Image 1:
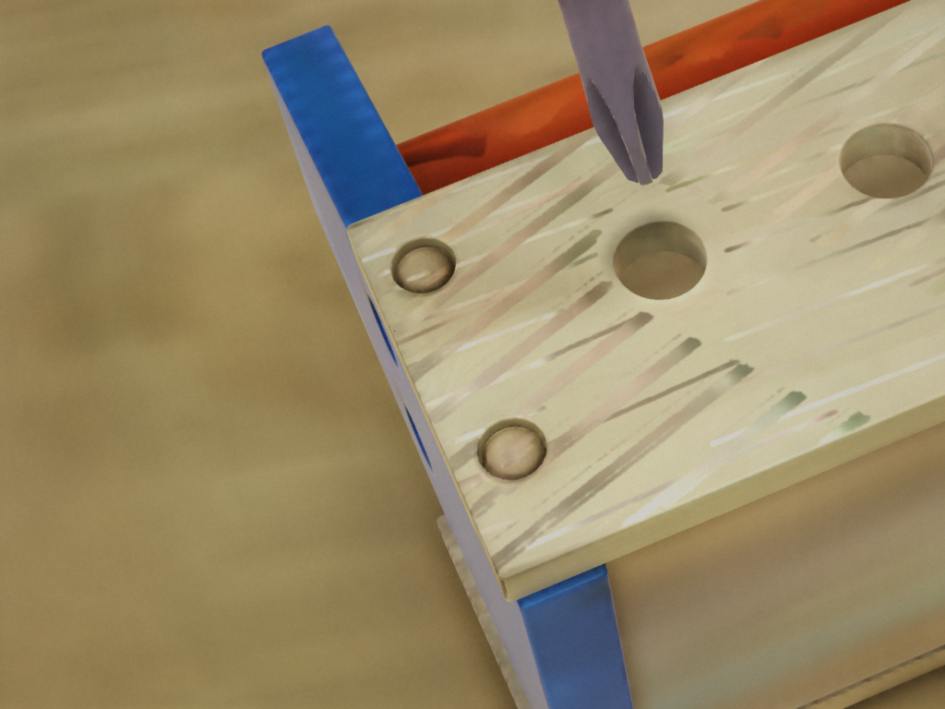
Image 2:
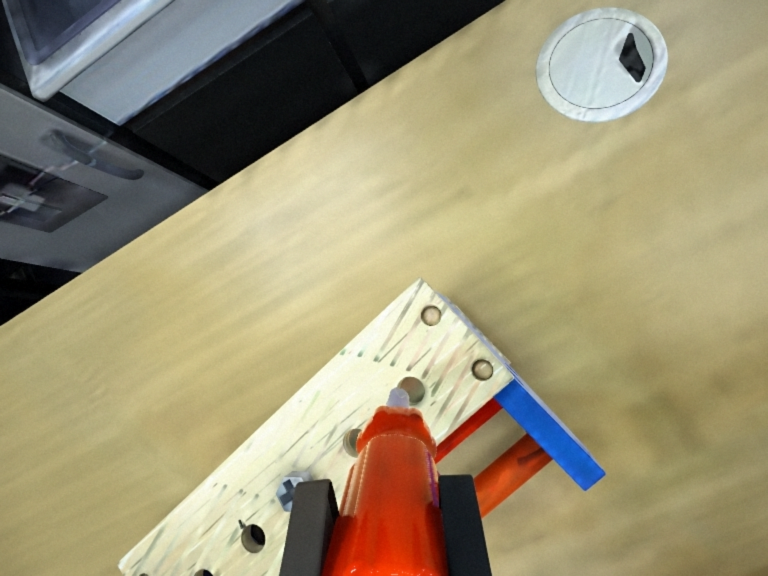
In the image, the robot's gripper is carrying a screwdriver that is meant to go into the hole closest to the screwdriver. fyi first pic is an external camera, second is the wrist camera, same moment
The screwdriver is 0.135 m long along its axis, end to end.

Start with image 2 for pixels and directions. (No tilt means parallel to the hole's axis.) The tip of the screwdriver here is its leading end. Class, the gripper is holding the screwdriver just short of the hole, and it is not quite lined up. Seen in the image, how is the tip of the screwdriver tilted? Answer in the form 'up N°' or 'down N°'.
up 10°

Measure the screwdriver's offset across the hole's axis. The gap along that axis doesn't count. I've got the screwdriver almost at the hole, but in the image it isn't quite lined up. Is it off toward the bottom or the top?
top

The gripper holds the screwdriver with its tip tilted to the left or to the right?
The tip is tilted to the left.

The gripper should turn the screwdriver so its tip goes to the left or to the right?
So the tip goes to the right.

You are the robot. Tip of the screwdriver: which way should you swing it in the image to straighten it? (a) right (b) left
a
